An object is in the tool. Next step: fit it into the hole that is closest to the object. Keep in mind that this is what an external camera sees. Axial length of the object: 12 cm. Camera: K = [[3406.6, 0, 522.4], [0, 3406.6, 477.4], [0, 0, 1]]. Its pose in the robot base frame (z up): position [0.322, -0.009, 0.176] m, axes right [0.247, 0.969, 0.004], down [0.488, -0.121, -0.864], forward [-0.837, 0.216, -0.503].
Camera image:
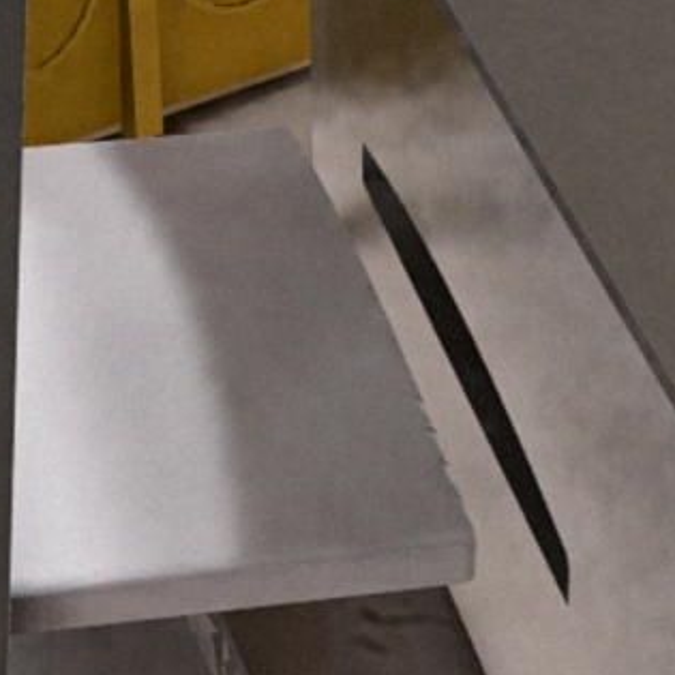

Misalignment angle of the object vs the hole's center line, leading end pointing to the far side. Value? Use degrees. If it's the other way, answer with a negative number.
0
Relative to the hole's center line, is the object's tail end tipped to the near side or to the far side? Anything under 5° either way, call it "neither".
neither
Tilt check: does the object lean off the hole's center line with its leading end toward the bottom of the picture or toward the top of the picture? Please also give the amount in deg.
Down, 1°
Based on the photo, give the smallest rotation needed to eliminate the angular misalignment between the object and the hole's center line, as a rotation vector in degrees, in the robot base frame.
[1, 0, 0]
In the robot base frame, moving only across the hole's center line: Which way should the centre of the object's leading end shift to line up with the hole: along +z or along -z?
-z
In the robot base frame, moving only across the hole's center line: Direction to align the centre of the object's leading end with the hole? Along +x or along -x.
-x
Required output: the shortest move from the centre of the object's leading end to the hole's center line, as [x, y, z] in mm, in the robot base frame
[-1.6, 0.0, -3.8]
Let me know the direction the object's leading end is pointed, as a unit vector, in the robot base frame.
[0.00, 1.00, -0.02]
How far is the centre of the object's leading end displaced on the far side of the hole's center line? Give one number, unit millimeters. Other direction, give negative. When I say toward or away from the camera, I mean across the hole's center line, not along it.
-3.3
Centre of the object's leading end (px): (376, 315)
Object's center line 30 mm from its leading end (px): (42, 347)
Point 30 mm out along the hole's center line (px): (127, 373)
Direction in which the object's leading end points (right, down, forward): [0.97, -0.10, 0.22]
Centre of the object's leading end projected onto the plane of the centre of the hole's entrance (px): (458, 306)
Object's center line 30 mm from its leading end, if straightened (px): (42, 353)
